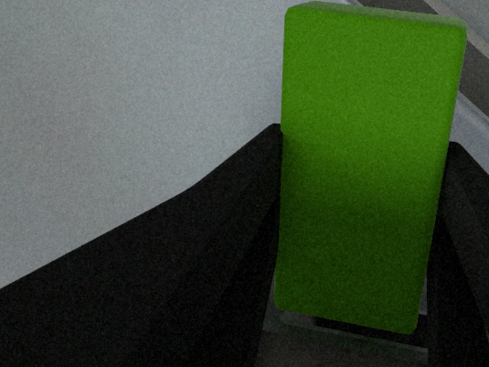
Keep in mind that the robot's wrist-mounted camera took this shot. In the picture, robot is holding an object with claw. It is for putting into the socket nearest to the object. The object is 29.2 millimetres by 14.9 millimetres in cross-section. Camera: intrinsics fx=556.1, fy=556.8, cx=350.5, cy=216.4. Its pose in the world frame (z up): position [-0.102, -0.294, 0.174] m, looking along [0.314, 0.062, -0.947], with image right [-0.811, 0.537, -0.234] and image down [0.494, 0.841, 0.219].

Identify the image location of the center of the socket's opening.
(374, 320)
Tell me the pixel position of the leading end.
(348, 304)
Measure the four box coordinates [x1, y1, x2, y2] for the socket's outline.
[294, 294, 448, 351]
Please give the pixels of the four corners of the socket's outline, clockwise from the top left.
(317, 294), (448, 319), (443, 351), (294, 321)
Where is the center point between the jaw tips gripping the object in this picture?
(362, 158)
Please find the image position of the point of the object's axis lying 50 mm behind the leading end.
(374, 62)
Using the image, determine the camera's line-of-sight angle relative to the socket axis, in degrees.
65°
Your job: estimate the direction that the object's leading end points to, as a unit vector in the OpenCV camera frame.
[-0.09, 0.90, 0.43]
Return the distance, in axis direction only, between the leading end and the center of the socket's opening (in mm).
2.8 mm
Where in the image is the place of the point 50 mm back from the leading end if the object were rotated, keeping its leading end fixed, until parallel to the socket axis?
(375, 58)
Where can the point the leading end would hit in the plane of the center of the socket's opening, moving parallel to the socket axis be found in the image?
(347, 316)
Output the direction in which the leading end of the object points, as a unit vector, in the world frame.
[0.65, 0.73, -0.19]
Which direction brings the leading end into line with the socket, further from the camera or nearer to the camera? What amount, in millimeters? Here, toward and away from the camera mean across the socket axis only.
0.0 mm
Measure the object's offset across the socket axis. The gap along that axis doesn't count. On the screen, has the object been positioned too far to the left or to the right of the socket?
It has been positioned too far to the left.
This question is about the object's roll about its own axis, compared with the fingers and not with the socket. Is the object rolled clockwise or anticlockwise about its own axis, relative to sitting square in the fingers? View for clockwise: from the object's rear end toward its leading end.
clockwise
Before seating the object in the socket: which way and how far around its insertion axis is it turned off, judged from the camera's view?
counterclockwise 4°
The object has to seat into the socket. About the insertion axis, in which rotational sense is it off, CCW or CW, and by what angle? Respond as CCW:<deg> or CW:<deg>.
CCW:4
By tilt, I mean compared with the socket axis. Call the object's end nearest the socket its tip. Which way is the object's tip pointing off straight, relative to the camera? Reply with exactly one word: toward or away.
away
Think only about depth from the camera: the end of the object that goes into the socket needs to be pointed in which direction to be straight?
Toward the camera
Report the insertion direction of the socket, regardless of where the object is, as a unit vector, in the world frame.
[0.64, 0.77, 0.00]
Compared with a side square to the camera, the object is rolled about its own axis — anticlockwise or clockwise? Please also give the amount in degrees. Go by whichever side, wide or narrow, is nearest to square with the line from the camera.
clockwise, 8°
